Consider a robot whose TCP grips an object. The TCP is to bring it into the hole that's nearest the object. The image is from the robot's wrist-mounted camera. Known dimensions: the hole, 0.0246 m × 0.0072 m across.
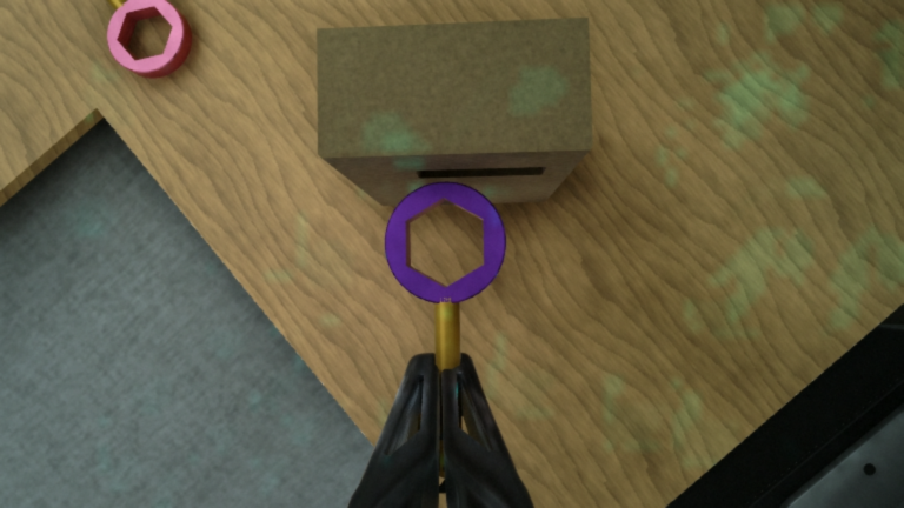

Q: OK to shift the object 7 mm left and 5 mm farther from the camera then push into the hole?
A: No. That move goes the wrong way. Twist the object 3.0° clockwise, as seen from its rear end. Move the object 7 mm right and 5 mm farther from the camera. Then slide it straight in.
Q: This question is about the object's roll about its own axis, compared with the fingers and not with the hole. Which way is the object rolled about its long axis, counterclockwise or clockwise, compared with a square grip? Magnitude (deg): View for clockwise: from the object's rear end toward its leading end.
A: counterclockwise, 6.0°
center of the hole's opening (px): (480, 172)
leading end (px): (445, 183)
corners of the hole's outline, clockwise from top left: (414, 170), (546, 166), (541, 174), (419, 178)
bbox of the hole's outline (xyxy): [414, 166, 546, 178]
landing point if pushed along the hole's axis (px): (444, 167)
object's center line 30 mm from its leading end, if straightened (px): (447, 347)
